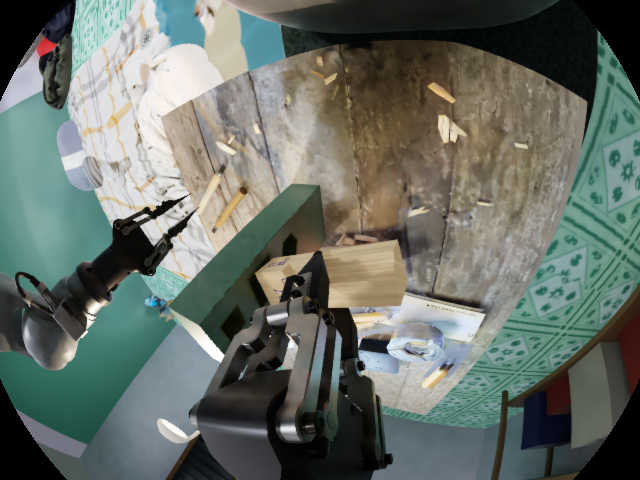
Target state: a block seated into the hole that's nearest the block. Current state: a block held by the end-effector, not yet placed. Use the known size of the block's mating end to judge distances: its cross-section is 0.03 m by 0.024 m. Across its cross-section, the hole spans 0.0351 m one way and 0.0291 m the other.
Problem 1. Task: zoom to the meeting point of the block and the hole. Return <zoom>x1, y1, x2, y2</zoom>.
<zoom>190, 150, 390, 350</zoom>
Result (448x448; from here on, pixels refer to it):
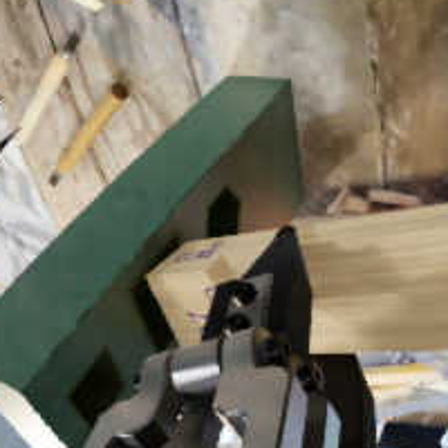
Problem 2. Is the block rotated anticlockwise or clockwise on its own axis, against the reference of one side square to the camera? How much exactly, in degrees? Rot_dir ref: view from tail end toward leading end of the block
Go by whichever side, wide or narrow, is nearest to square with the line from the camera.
Anticlockwise, 30°
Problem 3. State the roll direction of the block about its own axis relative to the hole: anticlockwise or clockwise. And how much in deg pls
Clockwise, 12°
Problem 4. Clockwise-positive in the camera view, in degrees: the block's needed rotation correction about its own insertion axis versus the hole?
-12°
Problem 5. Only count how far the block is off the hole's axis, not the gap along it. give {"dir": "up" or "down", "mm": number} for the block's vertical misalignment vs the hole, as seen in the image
{"dir": "up", "mm": 2.3}
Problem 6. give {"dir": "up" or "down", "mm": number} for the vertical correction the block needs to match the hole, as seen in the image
{"dir": "down", "mm": 2.3}
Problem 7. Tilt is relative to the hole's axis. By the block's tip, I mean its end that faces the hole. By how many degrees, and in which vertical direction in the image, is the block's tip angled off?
13° down
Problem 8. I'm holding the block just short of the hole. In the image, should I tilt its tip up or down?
Up
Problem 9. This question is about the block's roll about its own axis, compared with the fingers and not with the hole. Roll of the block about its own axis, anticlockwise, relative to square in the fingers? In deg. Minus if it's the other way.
-11
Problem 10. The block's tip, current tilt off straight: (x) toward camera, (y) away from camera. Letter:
y
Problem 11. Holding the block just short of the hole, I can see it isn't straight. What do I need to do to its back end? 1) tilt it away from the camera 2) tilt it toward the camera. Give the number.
1
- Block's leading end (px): (184, 295)
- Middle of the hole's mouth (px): (167, 297)
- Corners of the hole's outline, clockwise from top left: (176, 234), (198, 301), (160, 356), (130, 291)
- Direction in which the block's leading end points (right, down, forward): [-0.83, 0.15, 0.54]
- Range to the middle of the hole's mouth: 19.6 cm
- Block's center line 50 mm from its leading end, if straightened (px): (318, 329)
